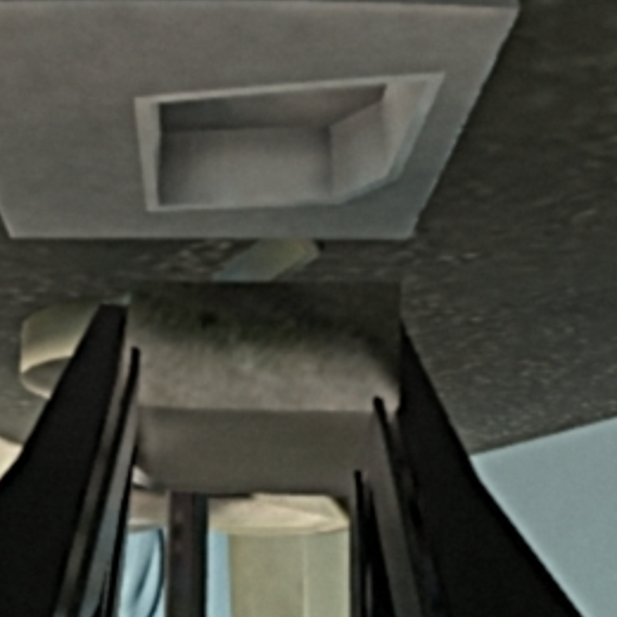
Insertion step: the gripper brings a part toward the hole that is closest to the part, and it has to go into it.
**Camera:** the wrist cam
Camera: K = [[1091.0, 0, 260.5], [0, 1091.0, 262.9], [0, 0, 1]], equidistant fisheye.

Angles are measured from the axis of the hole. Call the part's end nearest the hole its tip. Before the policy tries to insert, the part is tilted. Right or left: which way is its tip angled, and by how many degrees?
Right, 4 degrees
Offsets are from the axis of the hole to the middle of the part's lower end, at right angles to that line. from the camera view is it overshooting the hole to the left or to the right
to the left
